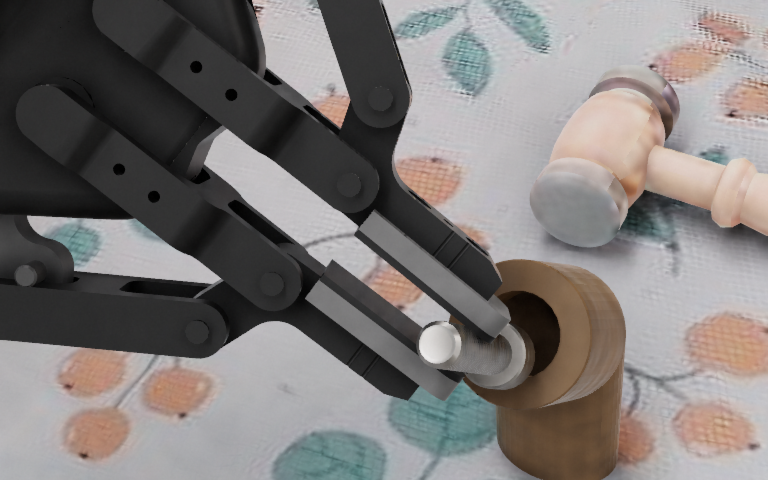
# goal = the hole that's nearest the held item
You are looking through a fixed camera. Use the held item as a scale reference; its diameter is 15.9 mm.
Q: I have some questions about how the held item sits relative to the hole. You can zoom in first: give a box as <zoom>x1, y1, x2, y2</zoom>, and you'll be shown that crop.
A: <zoom>370, 260, 590, 480</zoom>
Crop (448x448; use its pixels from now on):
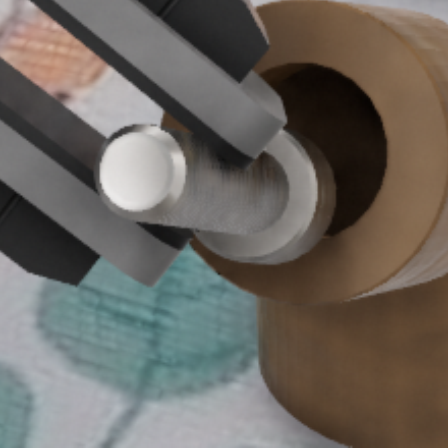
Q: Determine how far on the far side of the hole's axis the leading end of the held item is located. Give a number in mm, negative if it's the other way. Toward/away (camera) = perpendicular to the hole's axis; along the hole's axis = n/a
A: 3.3
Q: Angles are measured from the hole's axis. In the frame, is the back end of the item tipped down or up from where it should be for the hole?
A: up
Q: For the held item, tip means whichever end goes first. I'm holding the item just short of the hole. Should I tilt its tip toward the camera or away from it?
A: Toward the camera.
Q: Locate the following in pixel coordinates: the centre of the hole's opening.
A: [300, 151]
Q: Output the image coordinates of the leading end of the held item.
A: [271, 195]
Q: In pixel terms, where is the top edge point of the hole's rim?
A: [293, 62]
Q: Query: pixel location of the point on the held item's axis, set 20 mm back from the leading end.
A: [222, 186]
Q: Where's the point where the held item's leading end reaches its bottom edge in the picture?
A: [275, 264]
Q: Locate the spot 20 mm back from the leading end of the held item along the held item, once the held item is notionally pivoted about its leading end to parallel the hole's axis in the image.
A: [213, 201]
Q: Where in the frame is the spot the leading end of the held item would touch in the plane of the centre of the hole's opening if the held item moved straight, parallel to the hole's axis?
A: [277, 194]
